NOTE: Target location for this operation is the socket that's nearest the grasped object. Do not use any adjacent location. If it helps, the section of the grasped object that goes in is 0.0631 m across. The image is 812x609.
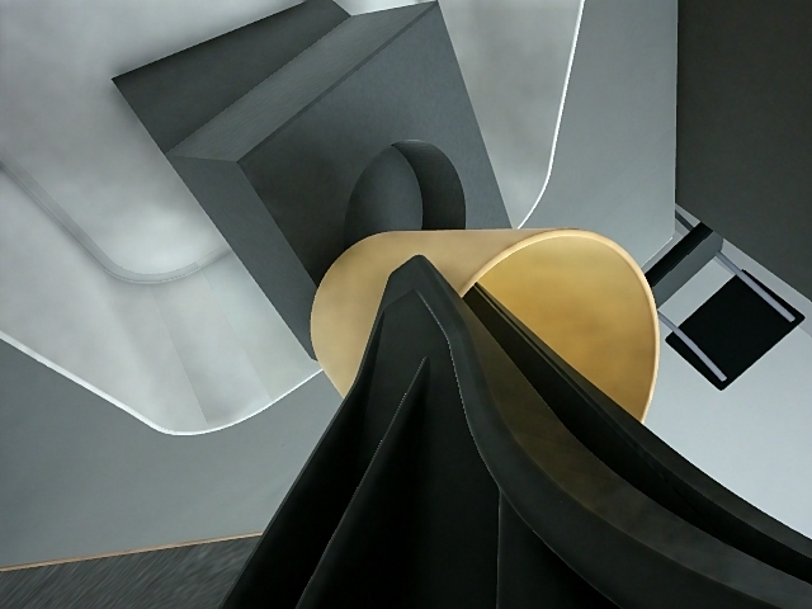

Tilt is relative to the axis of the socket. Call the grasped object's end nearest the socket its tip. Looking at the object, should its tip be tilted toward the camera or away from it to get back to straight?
toward
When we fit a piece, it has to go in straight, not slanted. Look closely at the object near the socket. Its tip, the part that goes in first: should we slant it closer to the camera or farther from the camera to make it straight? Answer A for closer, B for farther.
A
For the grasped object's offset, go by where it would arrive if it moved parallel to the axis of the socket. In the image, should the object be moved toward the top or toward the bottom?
Top
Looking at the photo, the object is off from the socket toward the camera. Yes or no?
Yes
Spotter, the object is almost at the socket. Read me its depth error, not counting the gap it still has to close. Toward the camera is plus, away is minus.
+14.5 mm
